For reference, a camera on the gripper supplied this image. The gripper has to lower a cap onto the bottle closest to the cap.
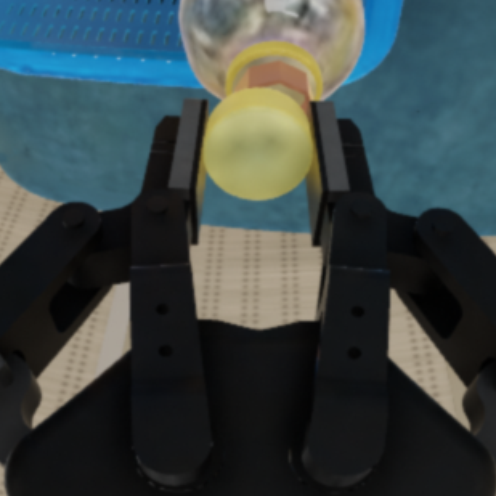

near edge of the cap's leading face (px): (257, 85)
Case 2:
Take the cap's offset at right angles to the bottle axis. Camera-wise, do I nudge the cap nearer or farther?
nearer
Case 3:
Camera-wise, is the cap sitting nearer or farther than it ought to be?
farther
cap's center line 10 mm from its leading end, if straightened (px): (257, 156)
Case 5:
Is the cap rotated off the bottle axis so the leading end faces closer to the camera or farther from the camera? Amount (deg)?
14° farther
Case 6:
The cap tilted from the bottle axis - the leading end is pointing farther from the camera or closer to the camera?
farther
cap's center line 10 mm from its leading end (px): (257, 149)
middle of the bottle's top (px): (274, 112)
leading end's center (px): (258, 133)
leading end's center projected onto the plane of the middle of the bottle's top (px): (258, 118)
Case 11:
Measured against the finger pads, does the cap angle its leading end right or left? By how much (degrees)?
1° right
